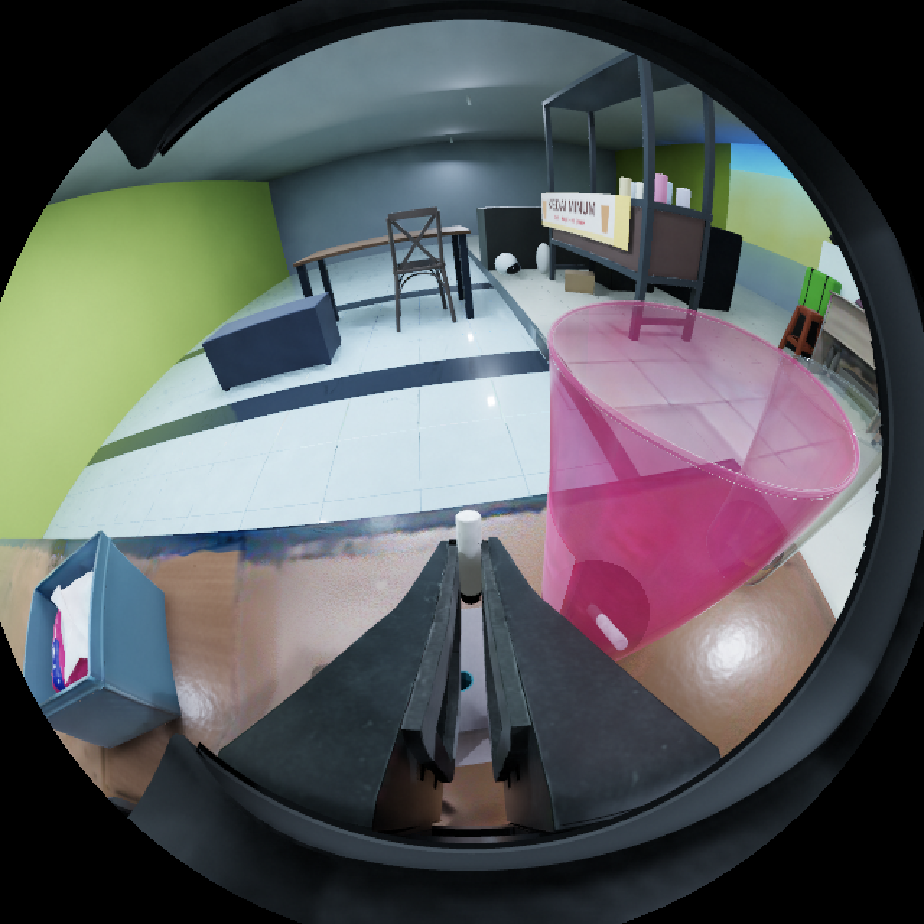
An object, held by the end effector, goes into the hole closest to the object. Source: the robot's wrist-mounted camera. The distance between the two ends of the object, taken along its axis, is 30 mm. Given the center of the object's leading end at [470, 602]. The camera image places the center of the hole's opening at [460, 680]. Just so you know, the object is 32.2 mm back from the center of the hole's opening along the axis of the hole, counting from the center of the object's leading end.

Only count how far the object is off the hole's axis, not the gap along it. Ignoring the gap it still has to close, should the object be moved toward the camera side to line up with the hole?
Yes

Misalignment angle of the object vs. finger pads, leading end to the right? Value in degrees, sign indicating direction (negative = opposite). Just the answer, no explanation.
0
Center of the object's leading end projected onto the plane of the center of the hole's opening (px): [472, 667]
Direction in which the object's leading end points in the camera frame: [0.04, 0.95, 0.30]
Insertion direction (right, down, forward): [0.03, 0.96, 0.28]

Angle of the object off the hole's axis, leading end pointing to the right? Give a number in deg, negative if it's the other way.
1
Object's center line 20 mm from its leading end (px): [468, 548]
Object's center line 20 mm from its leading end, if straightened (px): [469, 547]

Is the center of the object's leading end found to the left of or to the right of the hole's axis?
Right
